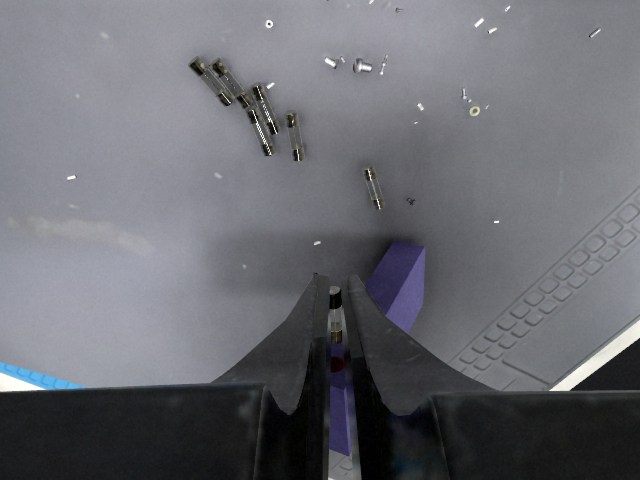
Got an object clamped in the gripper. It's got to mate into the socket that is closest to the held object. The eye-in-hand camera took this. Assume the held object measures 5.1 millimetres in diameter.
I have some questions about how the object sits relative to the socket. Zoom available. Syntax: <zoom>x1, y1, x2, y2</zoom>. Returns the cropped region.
<zoom>280, 250, 420, 390</zoom>
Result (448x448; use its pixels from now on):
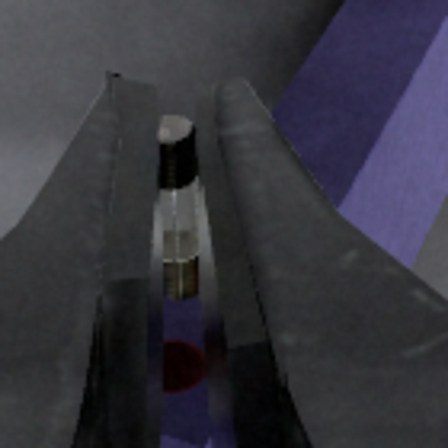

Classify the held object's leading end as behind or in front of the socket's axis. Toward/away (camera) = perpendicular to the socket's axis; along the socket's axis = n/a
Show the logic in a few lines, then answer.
Leading end at (180, 285), socket at (171, 366)
Gap along the axis ≈ 7.9 mm
Pushed straight in, it lands at (184, 343)
Its miss has a component of 22.0 px away from the viewer
Scale that way ≈ 7.18 px/mm
Offset = 22.0 / 7.18 = 3.1 mm
So: behind

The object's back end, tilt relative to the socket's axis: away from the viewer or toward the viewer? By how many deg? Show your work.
Leading end at (180, 285)
10 mm back along its center line: (173, 207)
If it were straight, that would be at (173, 207)
The difference has a component of 0.2 px away from the viewer
At about 6.73 px/mm, that's 0.2 / 6.73 = 0.0 mm
Its back end leans asin(0.0 / 10) = 0° that way
So: 0°
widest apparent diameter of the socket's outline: 66 px
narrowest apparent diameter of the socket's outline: 48 px
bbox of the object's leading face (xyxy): [154, 268, 205, 303]
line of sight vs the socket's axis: 45°
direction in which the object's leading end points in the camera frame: [0.08, 0.85, 0.51]
